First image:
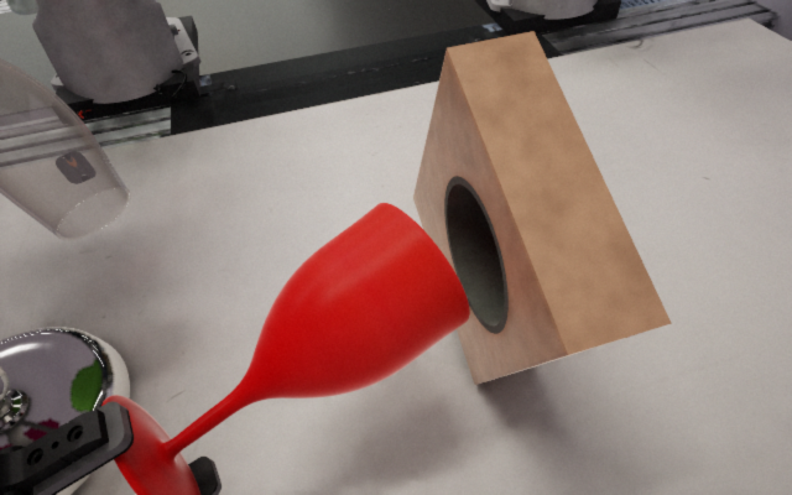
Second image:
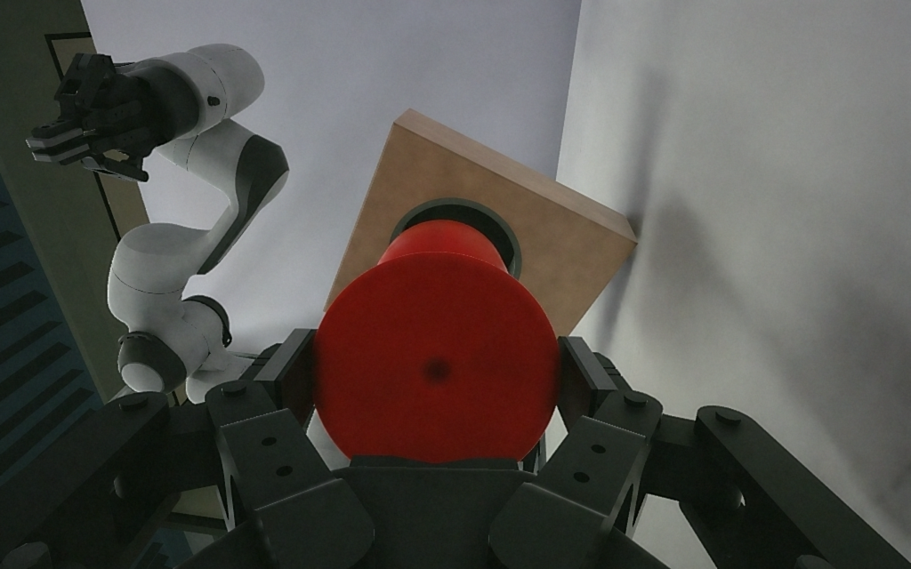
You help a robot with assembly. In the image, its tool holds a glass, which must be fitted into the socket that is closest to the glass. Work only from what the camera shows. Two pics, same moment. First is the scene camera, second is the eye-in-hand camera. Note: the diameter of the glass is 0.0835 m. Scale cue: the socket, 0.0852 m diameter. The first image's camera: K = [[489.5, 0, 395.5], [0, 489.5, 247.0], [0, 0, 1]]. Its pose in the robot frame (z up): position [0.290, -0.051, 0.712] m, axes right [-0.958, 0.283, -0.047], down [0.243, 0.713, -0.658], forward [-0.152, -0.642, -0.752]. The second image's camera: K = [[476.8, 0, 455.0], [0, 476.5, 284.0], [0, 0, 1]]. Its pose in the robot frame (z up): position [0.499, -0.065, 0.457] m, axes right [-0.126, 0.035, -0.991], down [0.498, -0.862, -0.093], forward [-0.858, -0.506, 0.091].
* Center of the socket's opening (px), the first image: (472, 255)
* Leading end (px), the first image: (420, 264)
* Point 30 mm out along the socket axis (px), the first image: (424, 267)
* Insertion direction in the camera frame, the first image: [0.96, -0.24, 0.15]
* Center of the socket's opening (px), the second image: (453, 262)
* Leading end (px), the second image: (441, 285)
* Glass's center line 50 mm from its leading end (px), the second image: (440, 300)
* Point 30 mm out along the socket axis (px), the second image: (448, 283)
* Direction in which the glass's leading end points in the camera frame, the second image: [-0.02, -0.16, 0.99]
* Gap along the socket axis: 32.1 mm
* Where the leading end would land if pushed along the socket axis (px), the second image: (448, 262)
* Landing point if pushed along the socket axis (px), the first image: (472, 250)
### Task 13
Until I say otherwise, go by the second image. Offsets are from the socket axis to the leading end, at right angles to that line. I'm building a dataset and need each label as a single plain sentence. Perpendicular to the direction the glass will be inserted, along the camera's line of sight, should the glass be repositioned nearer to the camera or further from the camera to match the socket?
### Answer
It should be repositioned nearer to the camera.
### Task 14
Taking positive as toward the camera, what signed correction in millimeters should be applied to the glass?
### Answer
+1.5 mm
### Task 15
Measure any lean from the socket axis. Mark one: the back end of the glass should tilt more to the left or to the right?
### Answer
left
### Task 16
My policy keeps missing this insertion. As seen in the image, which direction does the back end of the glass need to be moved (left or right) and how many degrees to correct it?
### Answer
Left, 2.4 degrees
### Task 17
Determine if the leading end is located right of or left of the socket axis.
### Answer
Left
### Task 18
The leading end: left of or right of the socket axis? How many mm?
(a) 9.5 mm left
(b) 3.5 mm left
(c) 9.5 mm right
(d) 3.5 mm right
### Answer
b
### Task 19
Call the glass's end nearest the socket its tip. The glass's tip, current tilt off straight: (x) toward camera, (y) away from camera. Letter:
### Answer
y
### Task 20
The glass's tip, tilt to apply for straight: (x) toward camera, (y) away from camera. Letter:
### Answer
x
